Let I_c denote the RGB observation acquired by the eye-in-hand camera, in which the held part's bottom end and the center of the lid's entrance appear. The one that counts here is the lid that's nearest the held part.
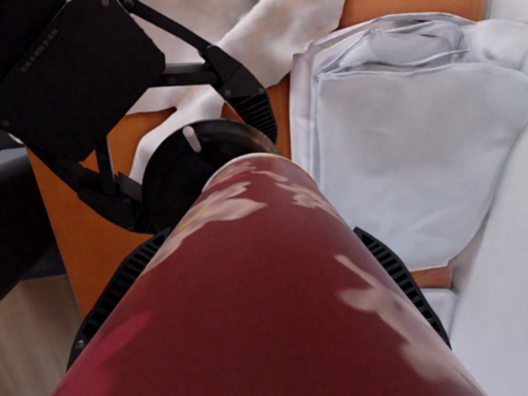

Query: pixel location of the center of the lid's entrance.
(220,200)

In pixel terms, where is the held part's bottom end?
(260,209)

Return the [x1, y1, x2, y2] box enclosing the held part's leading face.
[202, 152, 318, 260]

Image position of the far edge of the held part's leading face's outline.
(270,260)

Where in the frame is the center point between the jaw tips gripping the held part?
(261,215)

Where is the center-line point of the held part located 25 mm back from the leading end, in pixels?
(261,229)

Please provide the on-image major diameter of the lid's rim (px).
120

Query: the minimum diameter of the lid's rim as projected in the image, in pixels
111

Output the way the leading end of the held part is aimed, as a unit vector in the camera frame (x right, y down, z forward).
[-0.02, -0.33, 0.94]

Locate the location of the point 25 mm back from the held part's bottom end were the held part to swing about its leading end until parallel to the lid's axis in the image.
(268,228)

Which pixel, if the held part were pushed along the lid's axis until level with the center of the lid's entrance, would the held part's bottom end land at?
(257,199)

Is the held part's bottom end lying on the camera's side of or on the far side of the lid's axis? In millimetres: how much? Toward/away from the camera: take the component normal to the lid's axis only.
4.5 mm to the far side

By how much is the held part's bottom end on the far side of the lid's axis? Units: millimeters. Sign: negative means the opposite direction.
4.5

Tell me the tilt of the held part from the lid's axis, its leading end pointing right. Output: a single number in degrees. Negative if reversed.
7.3
